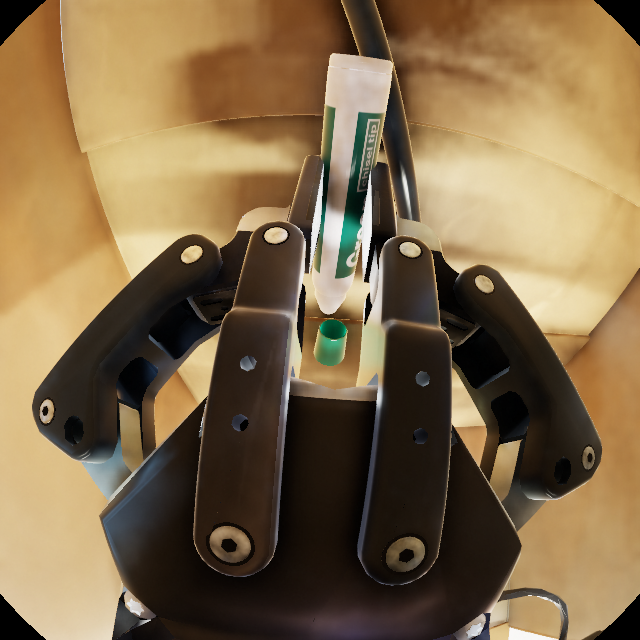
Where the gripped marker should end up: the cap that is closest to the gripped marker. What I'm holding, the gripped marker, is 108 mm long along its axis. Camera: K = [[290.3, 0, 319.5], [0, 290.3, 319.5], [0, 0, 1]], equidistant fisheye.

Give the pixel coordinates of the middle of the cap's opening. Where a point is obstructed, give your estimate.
(333, 329)
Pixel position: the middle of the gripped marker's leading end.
(328, 307)
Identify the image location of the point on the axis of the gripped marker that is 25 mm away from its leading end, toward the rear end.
(333, 269)
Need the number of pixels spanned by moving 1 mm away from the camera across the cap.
1.3
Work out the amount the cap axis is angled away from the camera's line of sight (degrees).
42.3
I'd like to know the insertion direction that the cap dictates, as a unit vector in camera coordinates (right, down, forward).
[-0.08, 0.69, 0.72]
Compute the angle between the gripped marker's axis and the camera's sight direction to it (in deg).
40.4
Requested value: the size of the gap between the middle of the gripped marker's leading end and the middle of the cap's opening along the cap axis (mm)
23.8
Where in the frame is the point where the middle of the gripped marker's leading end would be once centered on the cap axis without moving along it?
(338, 297)
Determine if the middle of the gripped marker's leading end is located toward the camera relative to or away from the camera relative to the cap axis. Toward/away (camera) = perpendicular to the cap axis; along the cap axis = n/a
Toward
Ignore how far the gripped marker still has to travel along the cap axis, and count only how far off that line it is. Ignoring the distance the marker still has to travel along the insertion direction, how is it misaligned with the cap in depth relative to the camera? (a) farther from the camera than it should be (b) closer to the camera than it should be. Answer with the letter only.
b
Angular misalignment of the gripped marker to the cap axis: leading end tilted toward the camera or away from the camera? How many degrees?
6.0° away
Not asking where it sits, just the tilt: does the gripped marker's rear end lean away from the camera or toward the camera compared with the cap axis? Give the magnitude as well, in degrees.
6.0° toward
